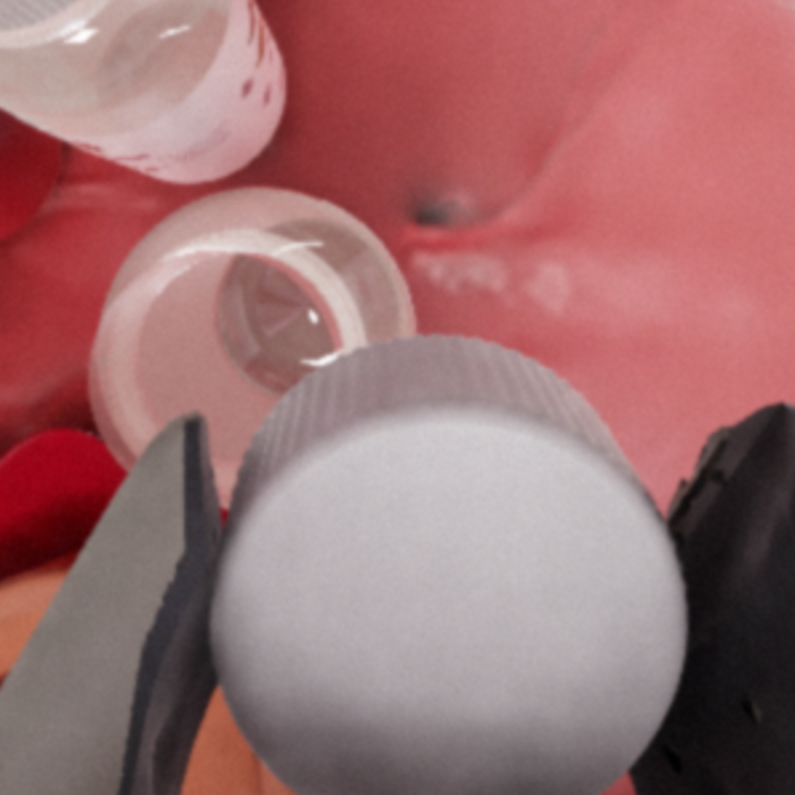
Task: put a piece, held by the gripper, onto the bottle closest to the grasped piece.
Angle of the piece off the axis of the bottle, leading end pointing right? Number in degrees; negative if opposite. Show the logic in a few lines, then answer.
Leading end at x=430, y=526
10 mm back along its center line: x=440, y=584
If it were straight, that would be at x=437, y=560
The difference has a component of 2.7 px right
At about 10.72 px/mm, that's 2.7 / 10.72 = 0.3 mm
Its back end leans asin(0.3 / 10) = 2° that way, so its leading end points left
Answer: -2
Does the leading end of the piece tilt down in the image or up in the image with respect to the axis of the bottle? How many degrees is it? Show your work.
Leading end at x=430, y=526
10 mm back along its center line: x=440, y=584
If it were straight, that would be at x=437, y=560
The difference has a component of 25.1 px down in the image
At about 11.12 px/mm, that's 25.1 / 11.12 = 2.3 mm
Its back end leans asin(2.3 / 10) = 13° that way, so its leading end points up in the image
Answer: Up, 13 degrees
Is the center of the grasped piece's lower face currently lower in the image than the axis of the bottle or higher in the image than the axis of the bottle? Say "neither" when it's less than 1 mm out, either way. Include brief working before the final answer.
Leading end at x=430, y=526, bottle at x=232, y=362
Gap along the axis ≈ 46.2 mm
Pushed straight on, it lands at x=413, y=435
Its miss has a component of 72.0 px down in the image
Scale that way ≈ 6.3 px/mm
Offset = 72.0 / 6.3 = 11.4 mm
Answer: Lower
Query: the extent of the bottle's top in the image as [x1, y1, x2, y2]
[106, 235, 359, 493]
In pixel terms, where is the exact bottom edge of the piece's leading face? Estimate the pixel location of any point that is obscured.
x=428, y=709
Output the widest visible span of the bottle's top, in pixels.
262 px
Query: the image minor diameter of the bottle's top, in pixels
252 px
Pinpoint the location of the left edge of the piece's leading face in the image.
x=230, y=526
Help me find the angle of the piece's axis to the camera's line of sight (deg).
30 degrees
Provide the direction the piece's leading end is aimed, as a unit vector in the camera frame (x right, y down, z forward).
[0.01, -0.13, 0.99]
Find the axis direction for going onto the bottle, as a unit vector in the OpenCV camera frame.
[0.04, 0.10, 0.99]
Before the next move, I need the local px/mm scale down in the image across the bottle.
6.2
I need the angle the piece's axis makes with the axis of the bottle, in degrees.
13 degrees
